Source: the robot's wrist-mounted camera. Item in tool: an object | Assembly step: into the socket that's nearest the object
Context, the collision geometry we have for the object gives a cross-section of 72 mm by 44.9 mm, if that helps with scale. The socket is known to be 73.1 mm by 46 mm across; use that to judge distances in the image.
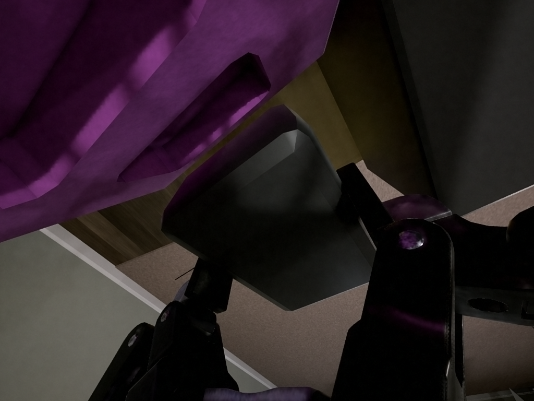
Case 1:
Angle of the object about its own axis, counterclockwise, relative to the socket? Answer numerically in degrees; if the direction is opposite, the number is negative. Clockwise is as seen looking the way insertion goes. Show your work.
Across its leading end, its midline runs from (172, 195) to (280, 107)
Matched to the socket, that would run from (171, 195) to (280, 107)
So it's rolled about 1° counterclockwise
=> 1

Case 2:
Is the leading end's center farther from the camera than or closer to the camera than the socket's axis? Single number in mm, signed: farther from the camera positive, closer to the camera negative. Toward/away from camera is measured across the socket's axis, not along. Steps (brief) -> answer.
Leading end at (219, 156), socket at (201, 131)
Gap along the axis ≈ 14.8 mm
Pushed straight in, it lands at (197, 126)
Its miss has a component of 6.4 px closer to the camera
Scale that way ≈ 0.88 px/mm
Offset = 6.4 / 0.88 = 7.3 mm
=> -7.3

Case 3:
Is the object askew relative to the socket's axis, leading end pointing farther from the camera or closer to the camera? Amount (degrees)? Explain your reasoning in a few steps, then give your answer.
If it were straight, the object would be seen about 80° from end-on
It's seen about 100° from end-on
Its back end leans 100 - 80 = 20° farther from the camera, so its leading end points closer to the camera
=> closer, 20 deg

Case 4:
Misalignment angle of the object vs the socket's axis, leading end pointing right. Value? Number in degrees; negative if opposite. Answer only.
-8

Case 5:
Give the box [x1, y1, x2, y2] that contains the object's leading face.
[154, 101, 288, 220]

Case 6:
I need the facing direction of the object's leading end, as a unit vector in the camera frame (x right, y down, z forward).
[-0.59, -0.64, -0.49]

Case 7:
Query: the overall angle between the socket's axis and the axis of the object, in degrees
22 deg
